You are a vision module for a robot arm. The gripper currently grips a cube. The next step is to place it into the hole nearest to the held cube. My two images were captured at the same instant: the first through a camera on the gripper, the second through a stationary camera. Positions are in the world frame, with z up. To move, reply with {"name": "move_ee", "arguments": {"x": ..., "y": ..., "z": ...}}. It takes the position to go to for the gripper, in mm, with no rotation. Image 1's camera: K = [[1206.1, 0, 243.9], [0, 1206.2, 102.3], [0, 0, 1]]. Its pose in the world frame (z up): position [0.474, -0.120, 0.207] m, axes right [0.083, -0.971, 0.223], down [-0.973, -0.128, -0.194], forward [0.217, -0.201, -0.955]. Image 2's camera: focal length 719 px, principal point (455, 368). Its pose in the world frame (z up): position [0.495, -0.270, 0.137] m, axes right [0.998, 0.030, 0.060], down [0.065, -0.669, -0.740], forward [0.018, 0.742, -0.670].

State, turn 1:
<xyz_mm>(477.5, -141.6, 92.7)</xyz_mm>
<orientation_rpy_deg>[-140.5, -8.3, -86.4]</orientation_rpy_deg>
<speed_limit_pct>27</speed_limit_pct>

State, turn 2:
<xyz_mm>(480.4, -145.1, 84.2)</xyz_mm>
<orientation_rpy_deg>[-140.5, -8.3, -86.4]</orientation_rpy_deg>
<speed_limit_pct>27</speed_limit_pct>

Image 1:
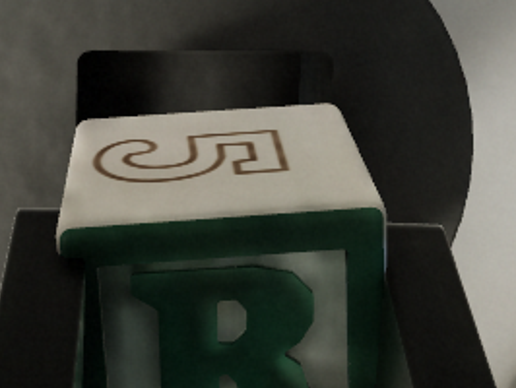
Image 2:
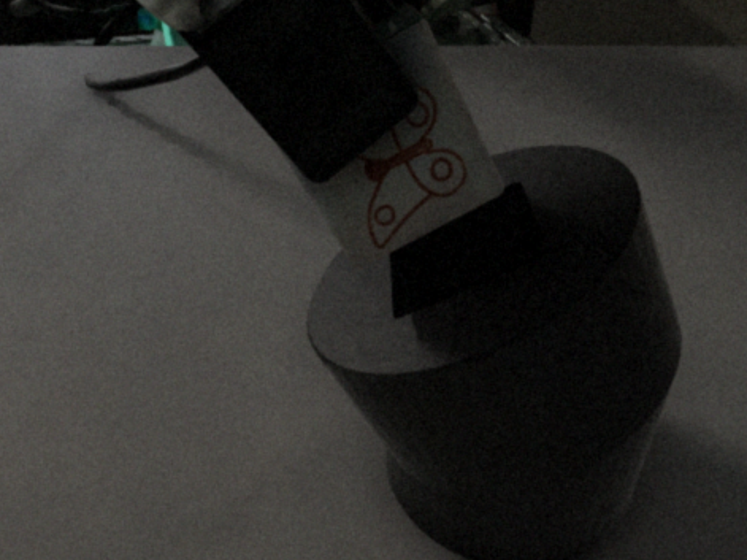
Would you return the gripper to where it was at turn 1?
{"name": "move_ee", "arguments": {"x": 477.5, "y": -141.6, "z": 92.7}}
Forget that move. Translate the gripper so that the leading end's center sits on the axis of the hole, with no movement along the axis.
{"name": "move_ee", "arguments": {"x": 483.2, "y": -144.6, "z": 85.6}}
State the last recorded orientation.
[-140.5, -8.3, -86.4]
